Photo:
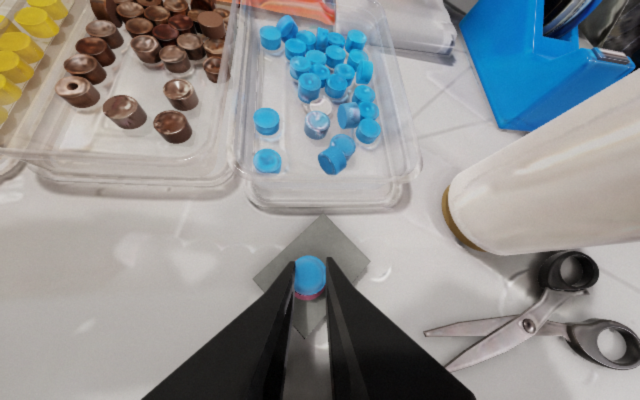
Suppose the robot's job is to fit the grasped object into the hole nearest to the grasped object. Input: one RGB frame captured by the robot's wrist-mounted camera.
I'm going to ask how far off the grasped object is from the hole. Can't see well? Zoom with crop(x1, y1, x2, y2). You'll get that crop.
crop(260, 220, 360, 320)
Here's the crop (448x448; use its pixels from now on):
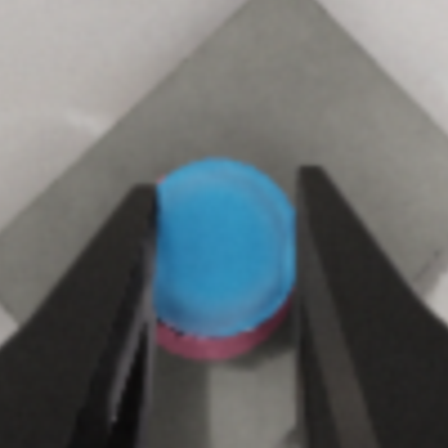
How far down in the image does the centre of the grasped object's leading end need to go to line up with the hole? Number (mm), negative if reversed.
0.3
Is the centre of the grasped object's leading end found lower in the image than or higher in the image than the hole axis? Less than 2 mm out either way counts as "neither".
neither
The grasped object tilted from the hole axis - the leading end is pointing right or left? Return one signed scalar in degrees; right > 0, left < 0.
2
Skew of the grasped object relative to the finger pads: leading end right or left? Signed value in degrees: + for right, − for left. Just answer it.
-6
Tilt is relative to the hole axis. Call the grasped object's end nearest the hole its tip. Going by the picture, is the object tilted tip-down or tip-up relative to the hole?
tip-down
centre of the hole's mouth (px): [211, 258]
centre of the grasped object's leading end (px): [210, 255]
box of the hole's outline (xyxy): [133, 177, 287, 343]
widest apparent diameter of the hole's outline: 167 px
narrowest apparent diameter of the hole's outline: 154 px
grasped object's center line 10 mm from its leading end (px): [217, 245]
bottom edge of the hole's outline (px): [210, 344]
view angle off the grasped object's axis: 8°
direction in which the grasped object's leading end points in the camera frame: [-0.14, 0.45, 0.88]
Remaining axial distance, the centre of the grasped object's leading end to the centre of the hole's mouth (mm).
Hard to tell when looking along the axis: roughly 0 to 5 mm. A side view would help.
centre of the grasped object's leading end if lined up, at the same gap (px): [214, 258]
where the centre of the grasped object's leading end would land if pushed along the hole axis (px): [207, 255]
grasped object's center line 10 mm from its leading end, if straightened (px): [219, 256]
